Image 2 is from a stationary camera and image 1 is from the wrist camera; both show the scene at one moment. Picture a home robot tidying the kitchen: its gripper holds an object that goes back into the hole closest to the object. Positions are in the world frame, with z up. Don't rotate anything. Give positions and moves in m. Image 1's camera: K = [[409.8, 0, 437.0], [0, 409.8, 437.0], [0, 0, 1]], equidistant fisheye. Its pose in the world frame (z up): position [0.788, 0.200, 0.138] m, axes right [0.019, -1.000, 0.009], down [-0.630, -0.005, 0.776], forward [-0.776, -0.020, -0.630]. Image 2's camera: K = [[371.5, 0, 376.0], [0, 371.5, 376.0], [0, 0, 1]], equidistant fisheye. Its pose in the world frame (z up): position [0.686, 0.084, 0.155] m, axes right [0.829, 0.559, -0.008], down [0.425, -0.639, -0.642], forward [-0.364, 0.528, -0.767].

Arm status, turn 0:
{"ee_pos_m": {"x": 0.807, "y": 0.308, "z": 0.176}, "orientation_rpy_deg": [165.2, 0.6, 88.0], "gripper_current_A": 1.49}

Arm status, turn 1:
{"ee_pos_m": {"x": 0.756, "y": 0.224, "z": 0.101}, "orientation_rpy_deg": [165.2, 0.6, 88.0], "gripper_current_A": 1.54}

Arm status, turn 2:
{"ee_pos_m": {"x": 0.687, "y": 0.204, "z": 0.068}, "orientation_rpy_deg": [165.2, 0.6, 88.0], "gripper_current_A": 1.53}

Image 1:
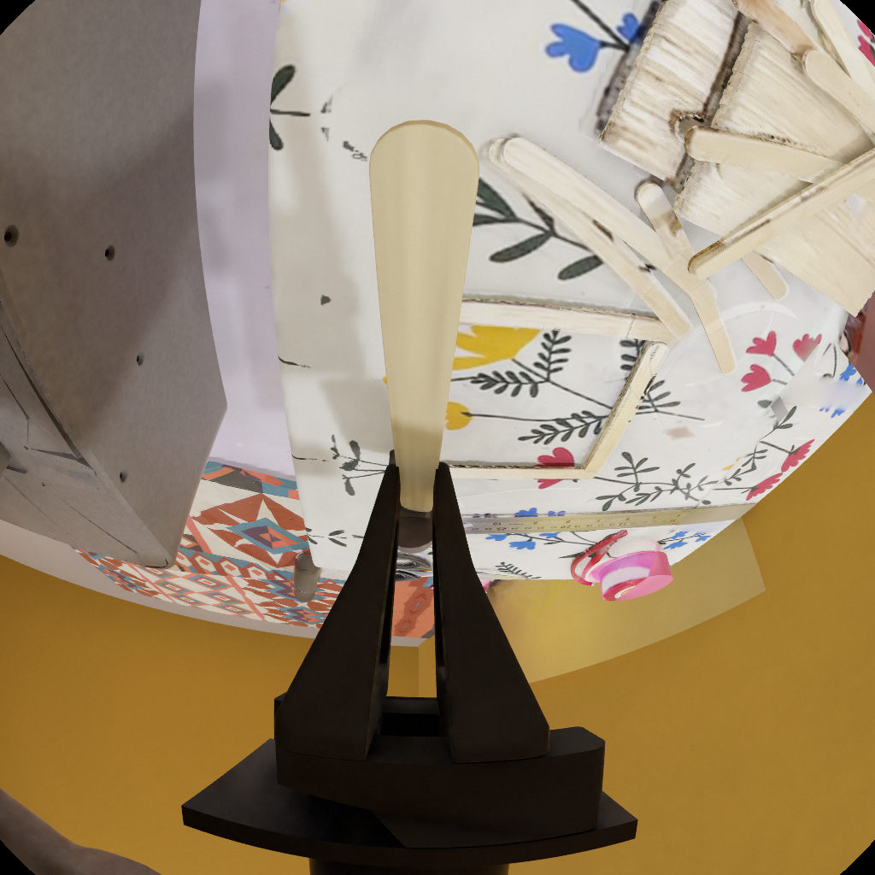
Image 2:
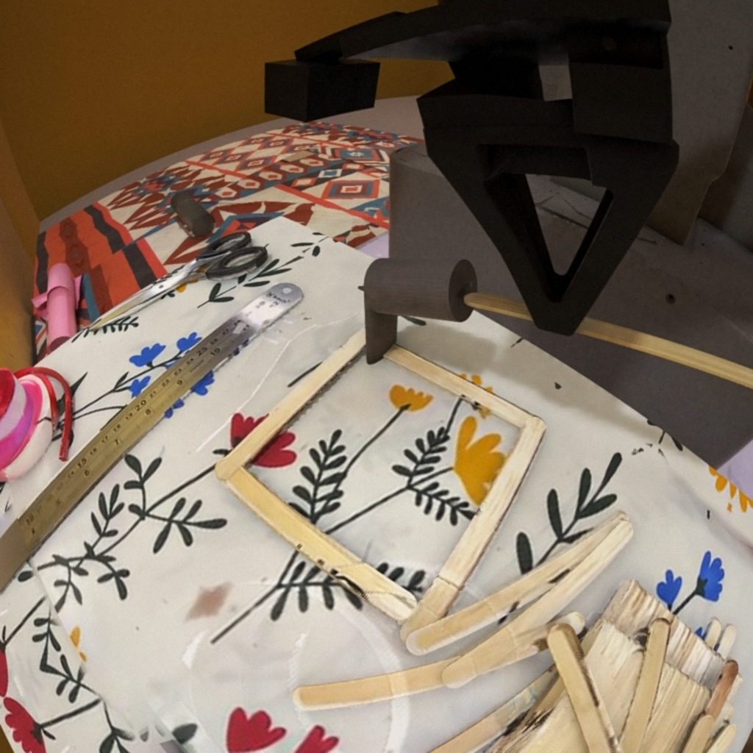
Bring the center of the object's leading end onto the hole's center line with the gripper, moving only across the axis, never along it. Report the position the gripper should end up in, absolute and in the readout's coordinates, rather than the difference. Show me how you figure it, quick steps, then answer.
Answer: Now at {"x": 0.687, "y": 0.204, "z": 0.068}
Move by {"x": 0.000, "y": 0.003, "z": 0.001}
x: 0.687 + 0.000 = 0.687
y: 0.204 + 0.003 = 0.207
z: 0.068 + 0.001 = 0.069
=> {"x": 0.687, "y": 0.207, "z": 0.069}
